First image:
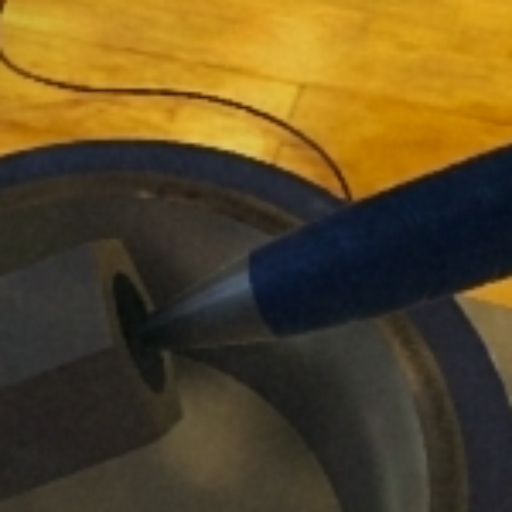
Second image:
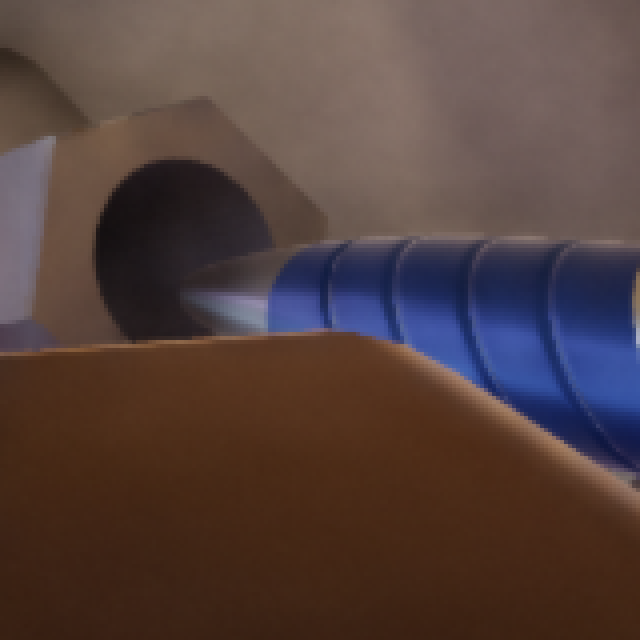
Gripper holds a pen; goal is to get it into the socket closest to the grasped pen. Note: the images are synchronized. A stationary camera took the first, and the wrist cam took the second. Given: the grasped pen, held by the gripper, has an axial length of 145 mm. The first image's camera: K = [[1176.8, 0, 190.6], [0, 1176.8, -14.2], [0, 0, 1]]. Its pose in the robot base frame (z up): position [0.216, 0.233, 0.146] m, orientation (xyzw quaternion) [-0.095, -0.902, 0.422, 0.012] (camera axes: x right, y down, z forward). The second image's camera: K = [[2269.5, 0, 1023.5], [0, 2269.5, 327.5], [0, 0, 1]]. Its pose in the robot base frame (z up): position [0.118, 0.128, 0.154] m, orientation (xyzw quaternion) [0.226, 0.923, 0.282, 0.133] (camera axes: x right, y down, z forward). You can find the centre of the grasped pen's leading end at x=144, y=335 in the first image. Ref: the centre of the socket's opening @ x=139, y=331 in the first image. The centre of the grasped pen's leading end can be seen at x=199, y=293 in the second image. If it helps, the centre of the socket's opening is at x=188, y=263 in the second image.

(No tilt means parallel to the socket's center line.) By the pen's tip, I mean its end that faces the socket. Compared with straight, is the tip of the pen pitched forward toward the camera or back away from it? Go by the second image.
The tip is pitched back away from the camera.
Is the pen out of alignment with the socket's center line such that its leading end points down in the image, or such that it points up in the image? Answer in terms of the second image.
Up
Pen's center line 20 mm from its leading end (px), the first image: x=327, y=272
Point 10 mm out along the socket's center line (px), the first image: x=232, y=295
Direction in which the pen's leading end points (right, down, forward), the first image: [-0.86, 0.39, 0.34]
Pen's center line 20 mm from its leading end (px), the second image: x=395, y=323
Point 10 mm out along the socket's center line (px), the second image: x=284, y=235
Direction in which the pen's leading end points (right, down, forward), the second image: [-0.78, -0.10, 0.62]
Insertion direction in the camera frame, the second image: [-0.79, 0.15, 0.60]
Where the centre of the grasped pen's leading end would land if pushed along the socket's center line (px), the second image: x=192, y=295
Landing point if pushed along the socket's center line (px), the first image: x=137, y=338
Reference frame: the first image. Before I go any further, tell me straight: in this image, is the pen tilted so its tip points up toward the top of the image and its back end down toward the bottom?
Yes
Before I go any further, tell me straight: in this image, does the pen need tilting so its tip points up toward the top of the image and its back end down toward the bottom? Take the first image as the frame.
No
